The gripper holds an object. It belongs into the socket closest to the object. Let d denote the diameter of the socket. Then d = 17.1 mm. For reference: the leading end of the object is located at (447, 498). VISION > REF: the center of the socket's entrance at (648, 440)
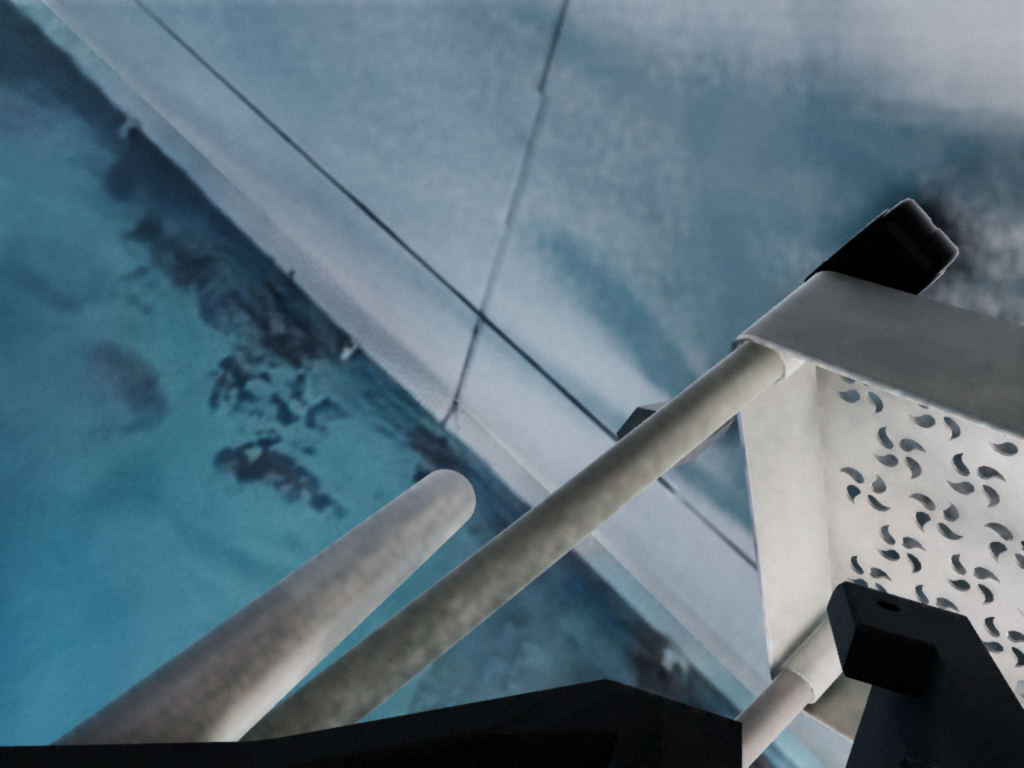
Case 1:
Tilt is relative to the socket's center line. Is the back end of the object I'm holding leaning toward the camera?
Yes.
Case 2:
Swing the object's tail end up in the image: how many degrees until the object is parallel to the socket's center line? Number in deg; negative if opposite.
8
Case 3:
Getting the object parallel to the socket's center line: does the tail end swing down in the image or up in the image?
Up
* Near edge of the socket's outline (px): (668, 434)
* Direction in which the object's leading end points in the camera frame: [0.22, -0.13, 0.97]
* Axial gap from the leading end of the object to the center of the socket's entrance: 168.5 mm
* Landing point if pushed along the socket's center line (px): (648, 439)
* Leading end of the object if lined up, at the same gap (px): (447, 499)
